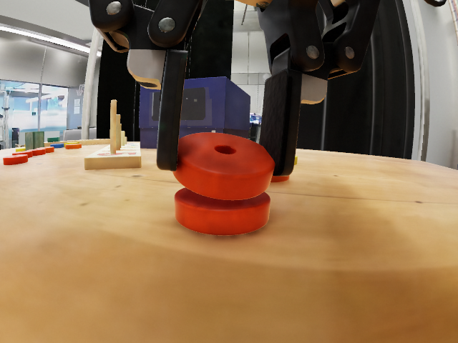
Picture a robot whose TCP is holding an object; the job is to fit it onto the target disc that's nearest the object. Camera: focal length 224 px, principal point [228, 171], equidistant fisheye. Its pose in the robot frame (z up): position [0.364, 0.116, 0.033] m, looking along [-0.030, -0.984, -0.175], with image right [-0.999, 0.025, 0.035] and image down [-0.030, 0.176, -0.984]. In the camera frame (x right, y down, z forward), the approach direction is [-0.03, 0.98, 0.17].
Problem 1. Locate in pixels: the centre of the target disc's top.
[222, 193]

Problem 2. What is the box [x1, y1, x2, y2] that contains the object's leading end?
[171, 151, 269, 201]

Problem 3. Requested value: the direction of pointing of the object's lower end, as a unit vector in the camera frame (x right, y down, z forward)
[-0.16, 0.87, 0.47]

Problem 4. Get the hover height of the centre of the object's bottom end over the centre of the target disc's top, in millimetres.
8.7 mm

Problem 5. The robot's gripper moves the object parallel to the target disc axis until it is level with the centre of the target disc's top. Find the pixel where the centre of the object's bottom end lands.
[220, 194]

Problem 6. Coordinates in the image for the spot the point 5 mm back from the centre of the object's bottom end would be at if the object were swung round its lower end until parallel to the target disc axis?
[221, 158]

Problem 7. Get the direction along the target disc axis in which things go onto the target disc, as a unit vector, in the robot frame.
[0.00, 0.00, -1.00]

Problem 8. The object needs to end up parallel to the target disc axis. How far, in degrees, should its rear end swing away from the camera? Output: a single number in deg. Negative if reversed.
+18

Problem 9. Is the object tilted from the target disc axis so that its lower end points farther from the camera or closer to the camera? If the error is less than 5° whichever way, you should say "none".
farther

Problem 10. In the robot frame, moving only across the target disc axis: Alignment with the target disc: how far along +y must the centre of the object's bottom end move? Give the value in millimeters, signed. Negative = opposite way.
-0.8

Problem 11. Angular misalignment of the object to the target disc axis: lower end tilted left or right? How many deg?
left, 7°

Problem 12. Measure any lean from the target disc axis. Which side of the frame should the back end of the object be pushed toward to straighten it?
Left

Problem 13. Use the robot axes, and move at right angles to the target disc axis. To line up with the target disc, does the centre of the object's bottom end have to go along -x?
yes

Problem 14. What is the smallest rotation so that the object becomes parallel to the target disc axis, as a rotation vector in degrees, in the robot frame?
[18, 7, 0]

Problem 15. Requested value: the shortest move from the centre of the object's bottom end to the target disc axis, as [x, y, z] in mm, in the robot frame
[-0.6, -0.8, 0.0]
